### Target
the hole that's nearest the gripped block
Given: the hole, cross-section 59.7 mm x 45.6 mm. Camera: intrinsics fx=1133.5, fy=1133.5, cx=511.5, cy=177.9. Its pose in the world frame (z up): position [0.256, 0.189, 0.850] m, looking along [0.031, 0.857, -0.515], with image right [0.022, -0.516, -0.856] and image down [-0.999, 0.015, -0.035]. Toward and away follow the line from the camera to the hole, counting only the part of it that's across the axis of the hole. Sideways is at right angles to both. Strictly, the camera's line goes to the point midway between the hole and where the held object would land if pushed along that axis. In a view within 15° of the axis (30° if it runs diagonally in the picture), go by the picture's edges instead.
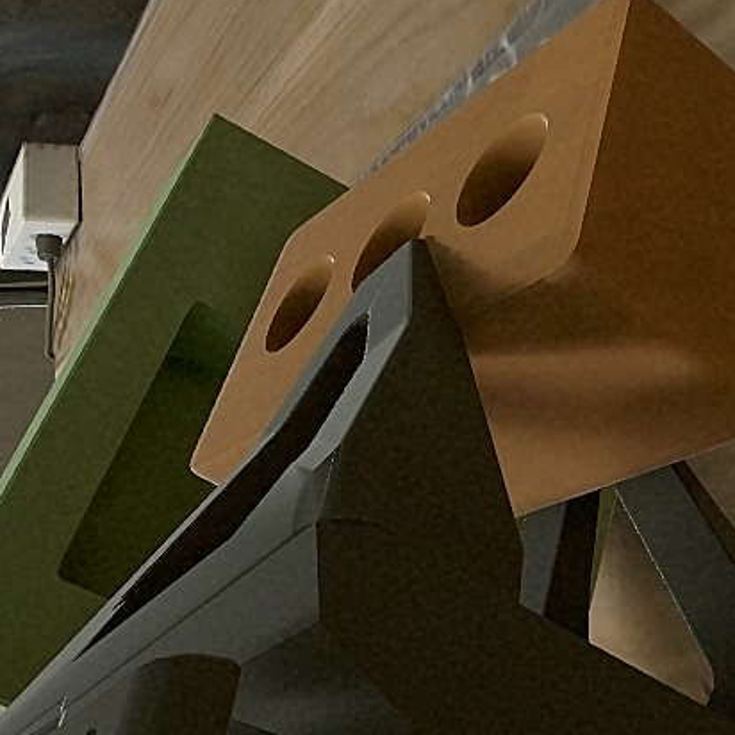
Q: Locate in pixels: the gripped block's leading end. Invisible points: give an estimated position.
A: [325, 395]
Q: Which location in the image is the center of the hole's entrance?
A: [233, 474]
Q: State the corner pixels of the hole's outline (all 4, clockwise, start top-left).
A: [194, 298], [380, 392], [275, 667], [53, 575]
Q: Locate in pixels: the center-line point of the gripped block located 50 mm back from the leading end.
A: [486, 307]
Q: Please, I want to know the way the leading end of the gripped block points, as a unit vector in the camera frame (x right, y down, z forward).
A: [-0.64, 0.41, 0.65]
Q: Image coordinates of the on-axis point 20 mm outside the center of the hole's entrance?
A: [264, 456]
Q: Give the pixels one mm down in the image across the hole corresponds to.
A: 5.0
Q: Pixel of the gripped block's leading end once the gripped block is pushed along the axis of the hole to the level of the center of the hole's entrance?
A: [284, 422]
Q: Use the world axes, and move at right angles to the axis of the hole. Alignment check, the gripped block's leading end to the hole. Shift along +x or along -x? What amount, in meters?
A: -x, 0.009 m
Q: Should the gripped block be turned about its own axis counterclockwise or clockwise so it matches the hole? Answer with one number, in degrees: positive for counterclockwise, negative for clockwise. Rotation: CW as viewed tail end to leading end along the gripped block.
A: 1
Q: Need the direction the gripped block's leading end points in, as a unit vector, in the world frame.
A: [-0.41, 0.89, 0.19]
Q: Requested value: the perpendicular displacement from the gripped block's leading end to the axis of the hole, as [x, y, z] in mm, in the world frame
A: [-9.1, -3.6, 11.8]
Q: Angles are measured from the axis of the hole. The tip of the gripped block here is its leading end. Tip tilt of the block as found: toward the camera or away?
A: As found, the tip is tilted 11° toward the camera.
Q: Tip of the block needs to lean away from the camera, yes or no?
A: Yes
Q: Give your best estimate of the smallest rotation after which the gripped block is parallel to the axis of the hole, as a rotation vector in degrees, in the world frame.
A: [-10, -4, -3]
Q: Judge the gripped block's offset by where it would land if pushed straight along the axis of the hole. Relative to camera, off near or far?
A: Far
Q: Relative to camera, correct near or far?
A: Near
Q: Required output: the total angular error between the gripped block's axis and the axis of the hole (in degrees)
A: 12°
